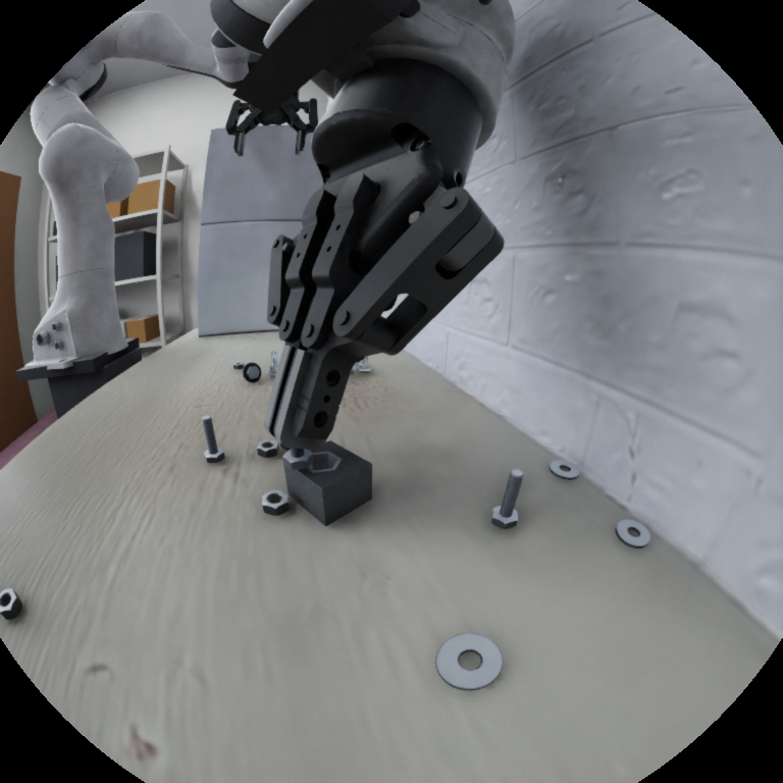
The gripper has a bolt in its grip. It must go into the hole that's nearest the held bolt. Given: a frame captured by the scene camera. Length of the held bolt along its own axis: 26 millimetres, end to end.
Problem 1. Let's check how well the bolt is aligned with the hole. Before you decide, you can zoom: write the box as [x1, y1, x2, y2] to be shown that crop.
[240, 420, 360, 540]
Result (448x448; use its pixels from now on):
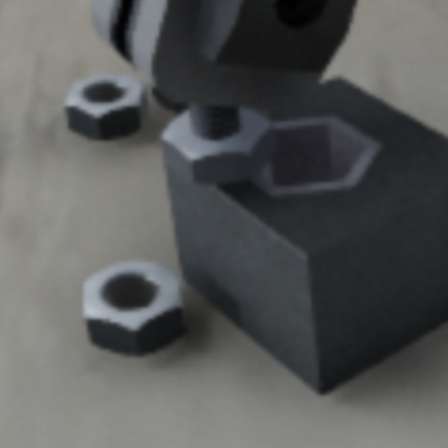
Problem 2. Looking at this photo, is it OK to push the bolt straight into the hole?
No. Shift the bolt 1.0 cm right and 0.2 cm away from the camera. Then push it straight in.
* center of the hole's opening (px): (304, 153)
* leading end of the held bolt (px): (220, 158)
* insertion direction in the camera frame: [-0.04, 0.94, 0.34]
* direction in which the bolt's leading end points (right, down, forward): [-0.02, 0.95, 0.32]
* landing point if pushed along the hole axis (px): (222, 170)
